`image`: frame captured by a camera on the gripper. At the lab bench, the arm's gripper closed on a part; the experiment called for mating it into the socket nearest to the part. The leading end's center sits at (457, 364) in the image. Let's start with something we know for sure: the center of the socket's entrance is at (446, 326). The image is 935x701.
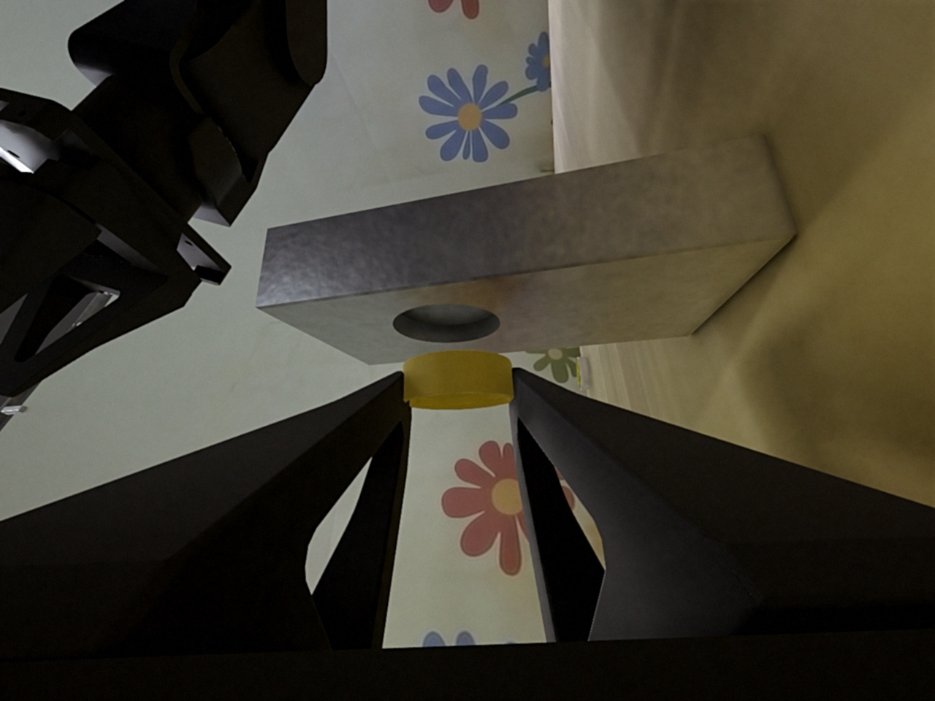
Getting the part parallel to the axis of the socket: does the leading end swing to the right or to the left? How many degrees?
right, 1 degree

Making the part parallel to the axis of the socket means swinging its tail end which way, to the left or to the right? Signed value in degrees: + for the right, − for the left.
-1

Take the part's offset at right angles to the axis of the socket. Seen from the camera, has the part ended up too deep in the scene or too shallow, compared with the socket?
Too shallow

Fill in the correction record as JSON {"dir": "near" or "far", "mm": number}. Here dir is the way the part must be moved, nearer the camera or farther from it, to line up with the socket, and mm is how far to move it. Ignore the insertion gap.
{"dir": "far", "mm": 2}

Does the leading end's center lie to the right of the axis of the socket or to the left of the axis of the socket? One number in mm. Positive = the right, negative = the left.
3

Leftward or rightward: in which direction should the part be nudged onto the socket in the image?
Leftward
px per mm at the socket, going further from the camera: 1.3
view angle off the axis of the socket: 69 degrees
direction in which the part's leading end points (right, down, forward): [-0.04, -0.96, 0.29]

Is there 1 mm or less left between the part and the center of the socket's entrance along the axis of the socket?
no
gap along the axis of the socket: 12 mm
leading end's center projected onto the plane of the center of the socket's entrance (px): (456, 323)
